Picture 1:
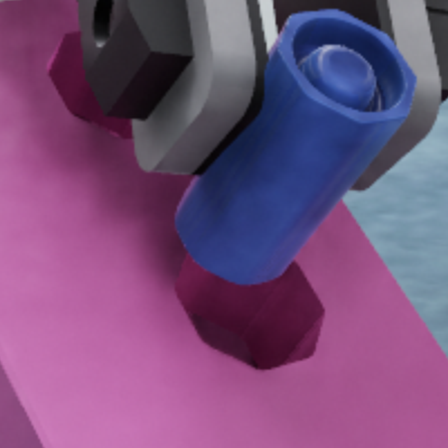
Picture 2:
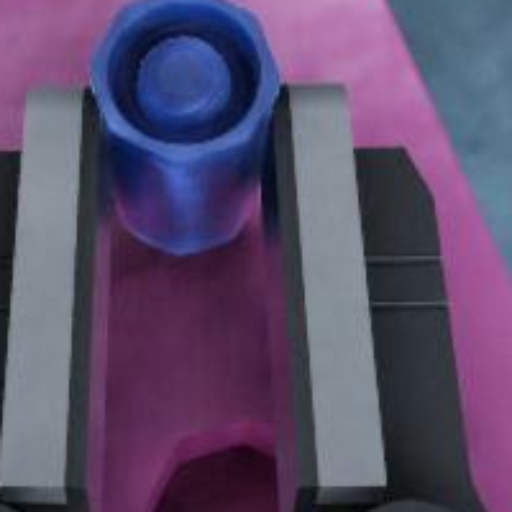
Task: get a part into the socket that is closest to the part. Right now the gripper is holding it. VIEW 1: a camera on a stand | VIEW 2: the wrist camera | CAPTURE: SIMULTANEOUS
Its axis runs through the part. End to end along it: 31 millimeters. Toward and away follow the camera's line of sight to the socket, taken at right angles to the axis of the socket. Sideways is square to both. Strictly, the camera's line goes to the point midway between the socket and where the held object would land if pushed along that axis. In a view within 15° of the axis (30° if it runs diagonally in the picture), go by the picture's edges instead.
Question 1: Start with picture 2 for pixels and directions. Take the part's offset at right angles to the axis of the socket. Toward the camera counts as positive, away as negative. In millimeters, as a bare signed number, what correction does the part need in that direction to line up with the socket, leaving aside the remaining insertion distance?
-3
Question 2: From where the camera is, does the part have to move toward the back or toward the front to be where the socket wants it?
back
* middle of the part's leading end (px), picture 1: [232, 233]
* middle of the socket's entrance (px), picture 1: [251, 300]
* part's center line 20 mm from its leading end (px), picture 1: [303, 130]
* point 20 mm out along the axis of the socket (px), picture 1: [318, 205]
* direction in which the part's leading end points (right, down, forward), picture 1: [-0.33, 0.57, 0.75]
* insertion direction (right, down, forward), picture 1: [-0.32, 0.58, 0.75]
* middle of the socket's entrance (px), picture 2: [127, 185]
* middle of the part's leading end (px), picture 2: [184, 183]
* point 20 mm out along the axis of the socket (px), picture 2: [123, 124]
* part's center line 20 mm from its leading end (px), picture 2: [184, 116]
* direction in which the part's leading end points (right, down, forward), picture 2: [0.05, 0.41, 0.91]
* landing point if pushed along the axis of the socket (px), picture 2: [183, 210]
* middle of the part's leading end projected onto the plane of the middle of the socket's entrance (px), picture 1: [203, 279]
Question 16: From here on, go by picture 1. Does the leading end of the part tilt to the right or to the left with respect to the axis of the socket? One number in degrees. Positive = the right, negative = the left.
-1
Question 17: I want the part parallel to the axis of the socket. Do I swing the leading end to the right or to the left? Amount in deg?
1° right
